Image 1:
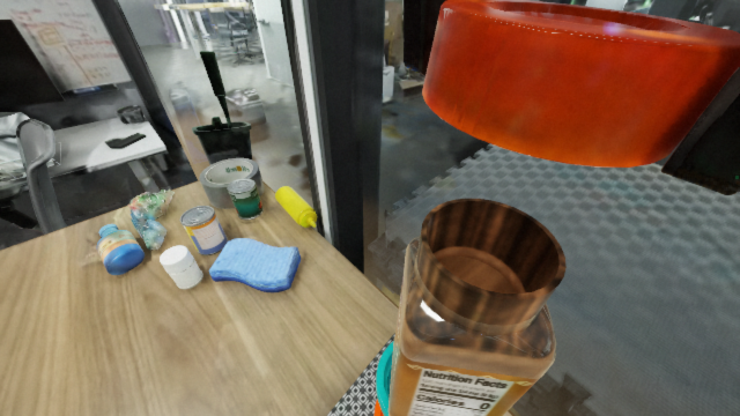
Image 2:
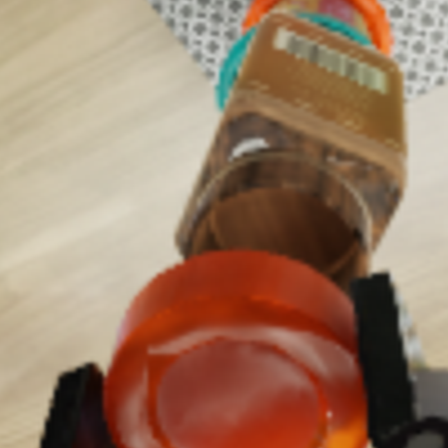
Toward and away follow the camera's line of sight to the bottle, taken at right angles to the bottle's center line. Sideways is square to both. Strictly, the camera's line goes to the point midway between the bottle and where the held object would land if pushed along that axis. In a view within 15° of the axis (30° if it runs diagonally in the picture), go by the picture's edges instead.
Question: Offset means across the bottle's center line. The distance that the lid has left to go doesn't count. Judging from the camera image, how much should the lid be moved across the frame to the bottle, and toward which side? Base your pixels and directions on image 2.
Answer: 2 mm toward the right
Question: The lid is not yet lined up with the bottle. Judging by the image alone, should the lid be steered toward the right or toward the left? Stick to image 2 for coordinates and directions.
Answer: Toward the right
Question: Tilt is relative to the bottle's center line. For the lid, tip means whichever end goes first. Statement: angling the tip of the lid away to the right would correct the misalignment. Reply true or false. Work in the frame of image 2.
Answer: true
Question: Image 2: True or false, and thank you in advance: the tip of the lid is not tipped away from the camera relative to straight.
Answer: False
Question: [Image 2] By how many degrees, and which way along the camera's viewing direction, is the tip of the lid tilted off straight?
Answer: 3° away from the camera
